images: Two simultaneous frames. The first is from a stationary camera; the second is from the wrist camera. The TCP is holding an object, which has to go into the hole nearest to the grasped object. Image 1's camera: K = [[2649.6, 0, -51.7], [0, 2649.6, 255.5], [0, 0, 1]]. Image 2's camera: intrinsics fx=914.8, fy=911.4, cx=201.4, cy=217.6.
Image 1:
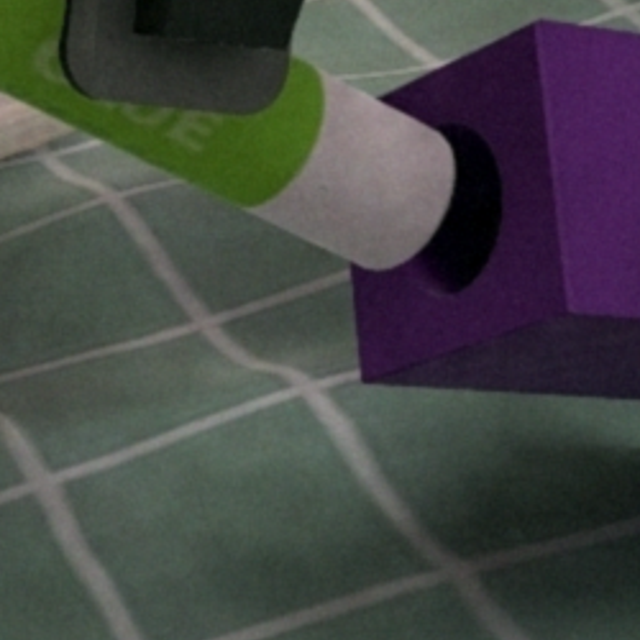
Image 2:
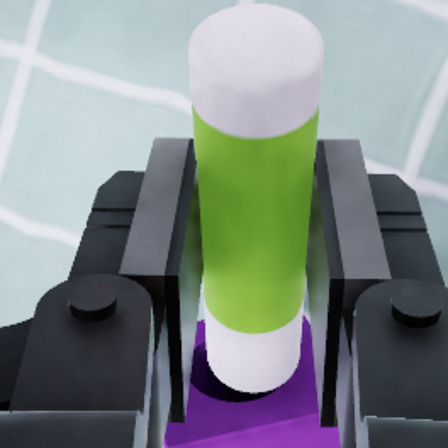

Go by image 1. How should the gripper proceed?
Tilt the object's rear end 17° down in the image, pivoting on its leading end. Move the object 3 mm toward the camera. Then push it straight in.
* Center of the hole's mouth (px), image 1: (445, 209)
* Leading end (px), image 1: (403, 201)
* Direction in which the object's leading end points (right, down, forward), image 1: [0.81, 0.36, 0.46]
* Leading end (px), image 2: (253, 354)
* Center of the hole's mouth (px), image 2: (236, 366)
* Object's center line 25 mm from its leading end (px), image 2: (253, 268)
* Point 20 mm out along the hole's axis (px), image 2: (236, 276)
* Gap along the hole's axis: 3 mm
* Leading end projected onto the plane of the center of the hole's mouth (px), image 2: (253, 368)
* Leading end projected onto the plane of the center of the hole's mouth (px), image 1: (428, 203)
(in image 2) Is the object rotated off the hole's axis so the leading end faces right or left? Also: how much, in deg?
0°
